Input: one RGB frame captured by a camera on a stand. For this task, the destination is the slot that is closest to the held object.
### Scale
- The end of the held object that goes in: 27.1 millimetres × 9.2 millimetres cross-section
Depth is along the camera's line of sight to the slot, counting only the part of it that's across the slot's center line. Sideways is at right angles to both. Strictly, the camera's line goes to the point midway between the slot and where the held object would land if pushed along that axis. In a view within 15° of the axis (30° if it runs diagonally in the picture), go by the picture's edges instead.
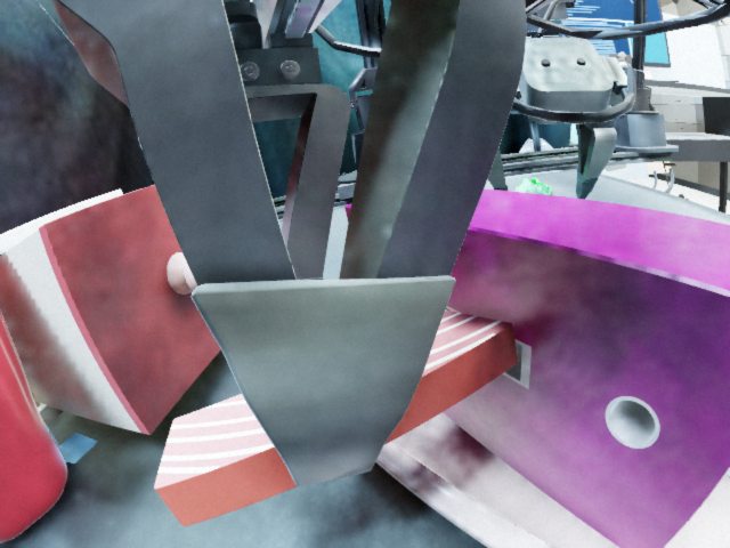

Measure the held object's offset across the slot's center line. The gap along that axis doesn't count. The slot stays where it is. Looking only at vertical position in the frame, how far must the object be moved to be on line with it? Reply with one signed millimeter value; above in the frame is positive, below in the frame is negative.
-2.0 mm
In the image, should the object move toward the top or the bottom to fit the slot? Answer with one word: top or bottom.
bottom
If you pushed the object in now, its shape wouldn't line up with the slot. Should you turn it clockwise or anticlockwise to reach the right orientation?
Turn it clockwise.
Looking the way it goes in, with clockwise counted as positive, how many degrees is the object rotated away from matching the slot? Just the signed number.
-13
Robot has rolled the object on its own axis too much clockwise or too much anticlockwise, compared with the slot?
anticlockwise
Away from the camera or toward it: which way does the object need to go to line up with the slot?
away
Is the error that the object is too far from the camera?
No
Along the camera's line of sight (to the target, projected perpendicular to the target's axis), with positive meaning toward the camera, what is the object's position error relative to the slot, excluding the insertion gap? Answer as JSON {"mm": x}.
{"mm": 1.5}
